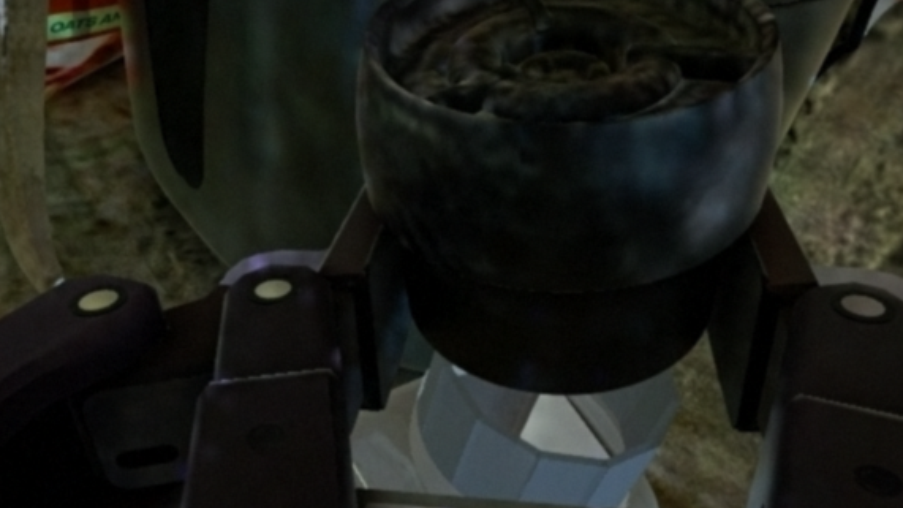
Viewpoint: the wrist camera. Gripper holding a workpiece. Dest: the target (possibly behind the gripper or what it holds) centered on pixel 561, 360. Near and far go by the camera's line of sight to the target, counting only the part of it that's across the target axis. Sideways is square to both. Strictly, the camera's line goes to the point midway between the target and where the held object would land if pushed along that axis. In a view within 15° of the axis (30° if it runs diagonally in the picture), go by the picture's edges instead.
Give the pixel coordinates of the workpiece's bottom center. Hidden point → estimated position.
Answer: (555, 283)
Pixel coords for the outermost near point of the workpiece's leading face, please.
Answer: (507, 393)
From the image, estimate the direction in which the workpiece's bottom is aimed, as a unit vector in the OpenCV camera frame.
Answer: [0.07, 0.74, 0.66]
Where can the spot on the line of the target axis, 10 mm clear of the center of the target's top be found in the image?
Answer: (580, 319)
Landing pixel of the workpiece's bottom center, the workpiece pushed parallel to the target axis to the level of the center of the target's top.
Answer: (530, 342)
